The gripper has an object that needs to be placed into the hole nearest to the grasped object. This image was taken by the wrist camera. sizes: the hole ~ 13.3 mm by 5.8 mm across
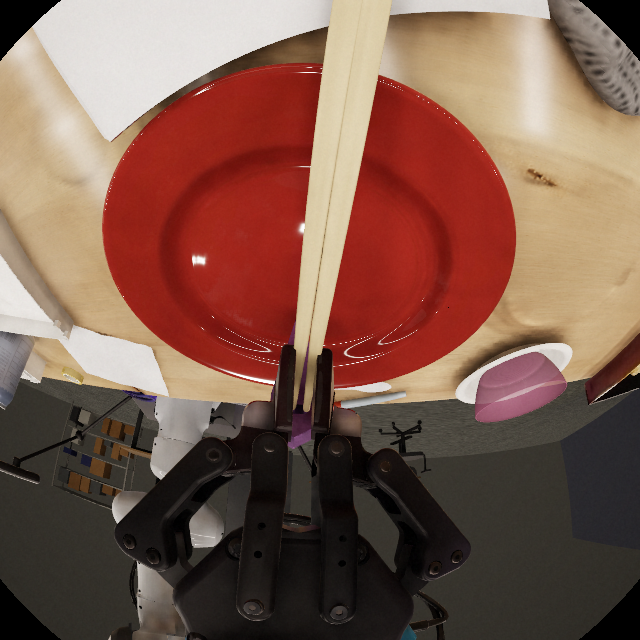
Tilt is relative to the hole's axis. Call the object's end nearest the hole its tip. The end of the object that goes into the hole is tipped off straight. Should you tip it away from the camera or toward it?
away

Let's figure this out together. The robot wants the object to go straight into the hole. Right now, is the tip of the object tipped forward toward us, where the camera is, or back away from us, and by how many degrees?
Forward toward us, 10 degrees.

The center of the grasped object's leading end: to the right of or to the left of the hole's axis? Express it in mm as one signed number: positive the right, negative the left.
2.2

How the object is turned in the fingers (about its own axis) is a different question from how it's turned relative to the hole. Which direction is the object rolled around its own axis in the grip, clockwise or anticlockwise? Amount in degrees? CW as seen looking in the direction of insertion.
5° clockwise

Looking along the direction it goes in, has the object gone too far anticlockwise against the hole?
No

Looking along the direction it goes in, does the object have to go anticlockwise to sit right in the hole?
Yes

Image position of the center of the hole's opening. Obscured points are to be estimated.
x=295, y=408

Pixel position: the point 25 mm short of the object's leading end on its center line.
x=303, y=383

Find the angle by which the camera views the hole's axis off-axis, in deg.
18

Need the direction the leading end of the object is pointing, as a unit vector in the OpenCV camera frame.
[-0.12, 0.72, 0.68]

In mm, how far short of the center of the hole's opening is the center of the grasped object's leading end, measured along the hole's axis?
4.2 mm

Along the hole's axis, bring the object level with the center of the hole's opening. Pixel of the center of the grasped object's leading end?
x=299, y=410

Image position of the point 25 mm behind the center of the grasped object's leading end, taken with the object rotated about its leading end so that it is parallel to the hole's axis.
x=302, y=391

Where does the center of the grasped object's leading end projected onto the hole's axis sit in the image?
x=295, y=406
